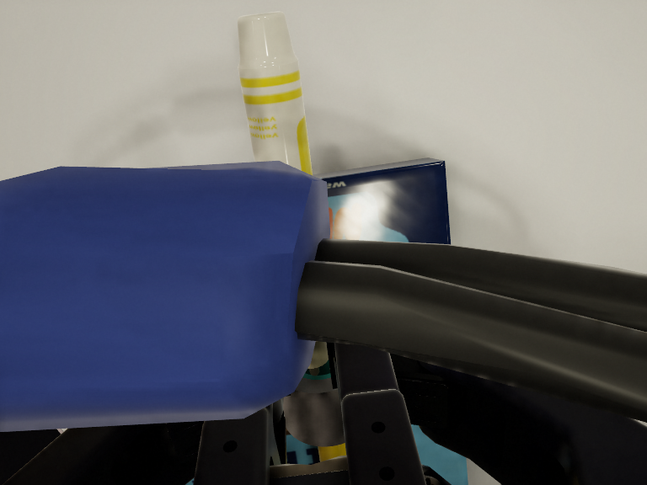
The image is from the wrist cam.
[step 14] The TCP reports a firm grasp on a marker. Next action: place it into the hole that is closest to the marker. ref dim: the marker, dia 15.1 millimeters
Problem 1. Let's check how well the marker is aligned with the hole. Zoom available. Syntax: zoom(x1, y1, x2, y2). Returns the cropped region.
zoom(240, 320, 350, 430)
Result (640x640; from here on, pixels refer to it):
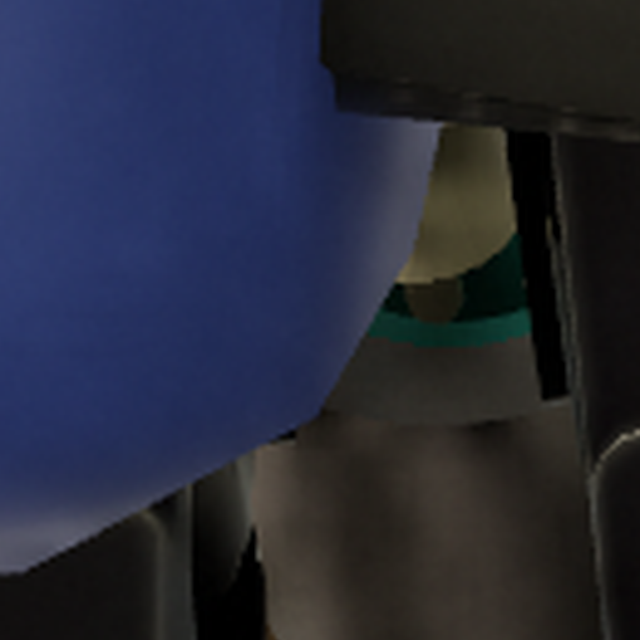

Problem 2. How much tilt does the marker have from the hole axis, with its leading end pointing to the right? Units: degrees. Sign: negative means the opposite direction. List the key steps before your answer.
Leading end at (437, 317)
10 mm back along its center line: (417, 183)
If it were straight, that would be at (416, 185)
The difference has a component of 1.1 px to the right
At about 17.73 px/mm, that's 1.1 / 17.73 = 0.1 mm
Its tail end leans asin(0.1 / 10) = 1° that way, so its leading end points to the left
Answer: -1

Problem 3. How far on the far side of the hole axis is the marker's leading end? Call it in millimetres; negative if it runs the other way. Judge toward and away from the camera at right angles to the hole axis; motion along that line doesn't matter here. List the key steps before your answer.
Leading end at (437, 317), hole at (470, 216)
Gap along the axis ≈ 0.1 mm
Pushed straight in, it lands at (438, 319)
Its miss has a component of 95.7 px nearer to the camera
Scale that way ≈ 11.48 px/mm
Offset = 95.7 / 11.48 = 8.3 mm
Answer: -8.3
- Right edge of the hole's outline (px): (616, 192)
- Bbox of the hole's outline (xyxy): [324, 120, 617, 321]
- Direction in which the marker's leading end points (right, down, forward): [0.11, 0.88, 0.45]
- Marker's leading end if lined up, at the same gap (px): (469, 215)
